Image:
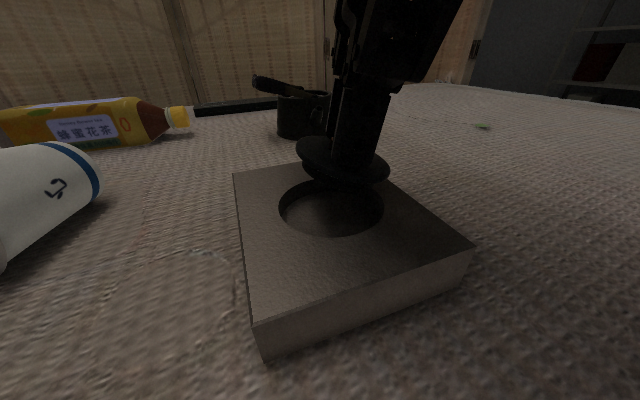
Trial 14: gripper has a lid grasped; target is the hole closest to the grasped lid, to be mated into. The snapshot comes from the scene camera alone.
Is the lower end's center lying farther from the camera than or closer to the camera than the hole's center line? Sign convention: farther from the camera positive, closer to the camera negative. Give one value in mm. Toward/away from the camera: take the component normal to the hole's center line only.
20.4
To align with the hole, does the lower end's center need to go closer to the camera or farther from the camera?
Closer
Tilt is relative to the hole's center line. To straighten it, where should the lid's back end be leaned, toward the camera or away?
It should be leaned toward the camera.
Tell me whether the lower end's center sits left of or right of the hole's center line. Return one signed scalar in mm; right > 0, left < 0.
4.6
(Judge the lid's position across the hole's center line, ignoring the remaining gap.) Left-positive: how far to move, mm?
4.6 mm
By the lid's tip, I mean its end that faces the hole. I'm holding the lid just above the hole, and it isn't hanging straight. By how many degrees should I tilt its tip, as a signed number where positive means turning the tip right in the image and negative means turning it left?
16°
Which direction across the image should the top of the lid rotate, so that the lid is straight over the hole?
Left
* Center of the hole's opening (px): (330, 202)
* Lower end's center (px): (338, 171)
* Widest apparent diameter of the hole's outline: 106 px
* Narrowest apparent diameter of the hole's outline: 60 px
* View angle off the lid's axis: 67 deg
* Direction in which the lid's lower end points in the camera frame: [-0.25, 0.82, 0.51]
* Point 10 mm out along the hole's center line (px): (330, 187)
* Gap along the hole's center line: 10.1 mm
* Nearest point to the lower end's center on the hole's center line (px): (330, 187)
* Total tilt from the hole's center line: 16 deg
